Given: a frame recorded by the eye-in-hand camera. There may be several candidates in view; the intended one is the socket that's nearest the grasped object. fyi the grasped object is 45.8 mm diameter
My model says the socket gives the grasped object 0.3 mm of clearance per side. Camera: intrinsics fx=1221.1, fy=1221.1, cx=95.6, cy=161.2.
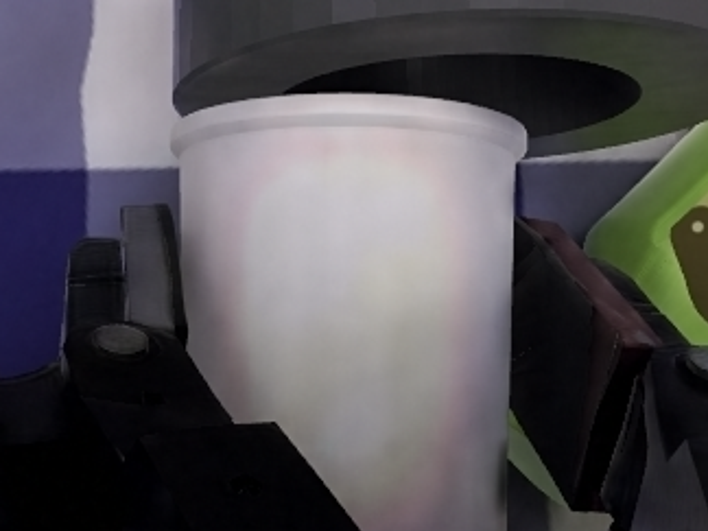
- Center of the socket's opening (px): [450, 106]
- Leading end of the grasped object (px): [343, 135]
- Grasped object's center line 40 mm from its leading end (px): [340, 446]
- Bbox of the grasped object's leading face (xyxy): [171, 91, 525, 168]
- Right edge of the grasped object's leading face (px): [526, 134]
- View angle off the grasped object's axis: 77.4 deg
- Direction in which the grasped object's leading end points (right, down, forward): [0.05, -0.98, 0.19]
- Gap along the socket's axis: 4 mm
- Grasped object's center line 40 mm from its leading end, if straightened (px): [348, 446]
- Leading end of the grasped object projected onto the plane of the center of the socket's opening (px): [342, 104]
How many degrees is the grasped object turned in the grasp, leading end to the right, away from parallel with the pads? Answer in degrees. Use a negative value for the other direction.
0.5
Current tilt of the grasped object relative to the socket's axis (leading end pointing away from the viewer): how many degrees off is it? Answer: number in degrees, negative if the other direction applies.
-1.0
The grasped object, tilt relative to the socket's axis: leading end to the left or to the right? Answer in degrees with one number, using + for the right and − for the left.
1.4
